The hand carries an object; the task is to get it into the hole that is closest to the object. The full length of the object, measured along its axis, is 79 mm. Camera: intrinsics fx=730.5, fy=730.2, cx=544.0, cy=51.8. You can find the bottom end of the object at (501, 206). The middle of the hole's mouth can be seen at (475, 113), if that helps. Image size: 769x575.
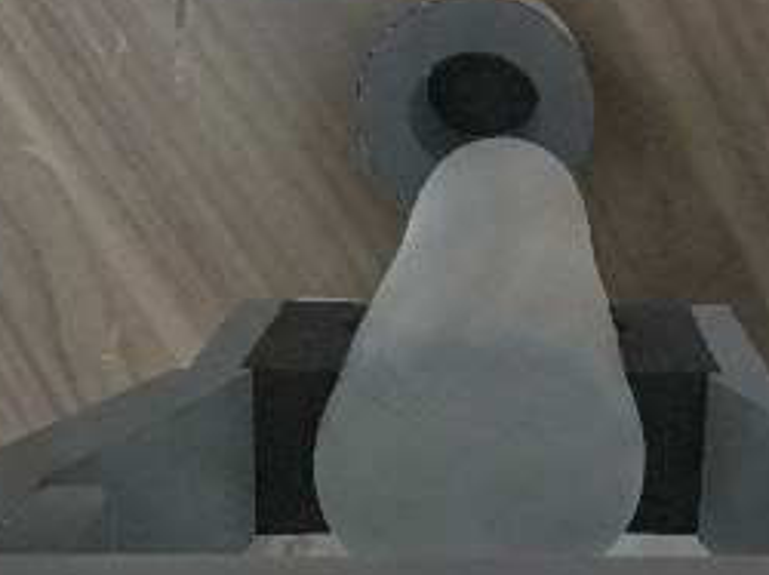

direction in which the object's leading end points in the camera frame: [-0.03, -0.10, 0.99]

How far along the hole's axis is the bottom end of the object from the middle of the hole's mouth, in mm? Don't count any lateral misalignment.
Can't tell exactly when looking along the axis: roughly 31 to 50 mm. A side view would settle it.
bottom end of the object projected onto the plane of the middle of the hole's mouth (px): (506, 157)
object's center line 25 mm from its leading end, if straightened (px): (495, 259)

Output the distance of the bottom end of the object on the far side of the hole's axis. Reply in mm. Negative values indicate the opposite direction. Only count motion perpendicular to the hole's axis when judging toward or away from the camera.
10

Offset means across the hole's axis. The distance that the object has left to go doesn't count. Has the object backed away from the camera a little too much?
Yes

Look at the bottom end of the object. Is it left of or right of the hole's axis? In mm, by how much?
10 mm right

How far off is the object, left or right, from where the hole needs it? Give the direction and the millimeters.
10 mm right

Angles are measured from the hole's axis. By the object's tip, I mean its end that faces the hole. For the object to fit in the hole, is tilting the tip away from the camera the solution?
No

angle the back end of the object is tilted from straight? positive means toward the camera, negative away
+3°
